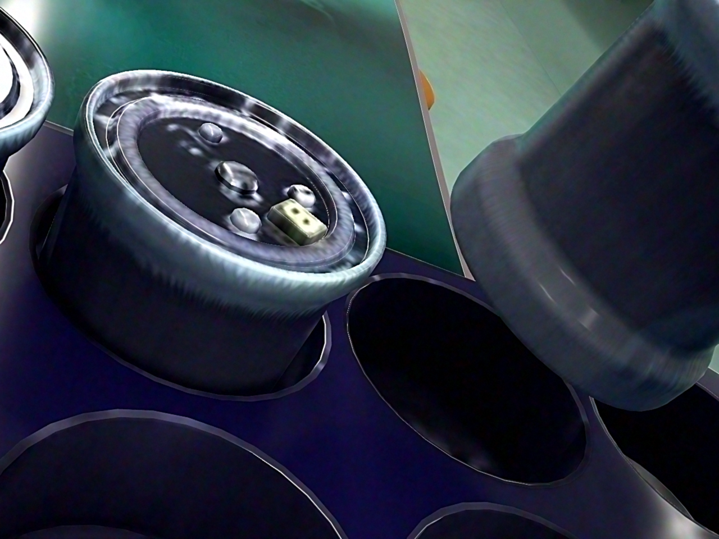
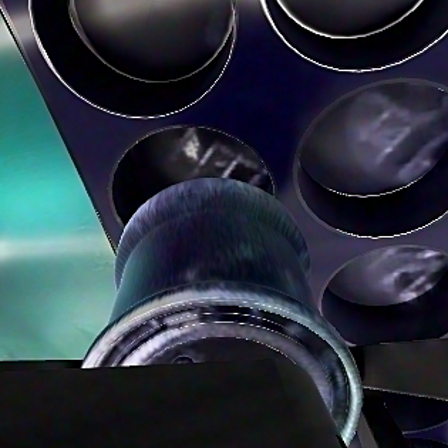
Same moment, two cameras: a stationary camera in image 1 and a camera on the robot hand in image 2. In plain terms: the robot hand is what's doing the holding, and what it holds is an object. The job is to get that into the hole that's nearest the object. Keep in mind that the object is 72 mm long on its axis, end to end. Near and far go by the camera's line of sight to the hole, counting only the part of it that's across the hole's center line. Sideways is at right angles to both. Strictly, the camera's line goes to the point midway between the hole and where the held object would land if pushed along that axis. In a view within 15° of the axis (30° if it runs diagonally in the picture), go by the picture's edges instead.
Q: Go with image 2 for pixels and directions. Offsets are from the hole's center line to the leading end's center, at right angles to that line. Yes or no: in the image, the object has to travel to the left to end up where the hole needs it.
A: Yes
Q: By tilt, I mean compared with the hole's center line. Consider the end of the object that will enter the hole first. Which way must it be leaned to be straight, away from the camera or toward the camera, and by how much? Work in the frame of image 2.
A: Toward the camera, 10°
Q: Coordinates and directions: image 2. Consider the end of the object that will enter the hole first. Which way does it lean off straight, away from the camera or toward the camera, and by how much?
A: Away from the camera, 10°
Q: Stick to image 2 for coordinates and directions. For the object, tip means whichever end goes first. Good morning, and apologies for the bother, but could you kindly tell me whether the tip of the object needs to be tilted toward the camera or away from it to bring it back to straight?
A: Toward
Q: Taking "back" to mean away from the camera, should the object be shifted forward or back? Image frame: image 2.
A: back
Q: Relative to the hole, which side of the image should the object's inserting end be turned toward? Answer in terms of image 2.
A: Right
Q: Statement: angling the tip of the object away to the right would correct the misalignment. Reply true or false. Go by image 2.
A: true
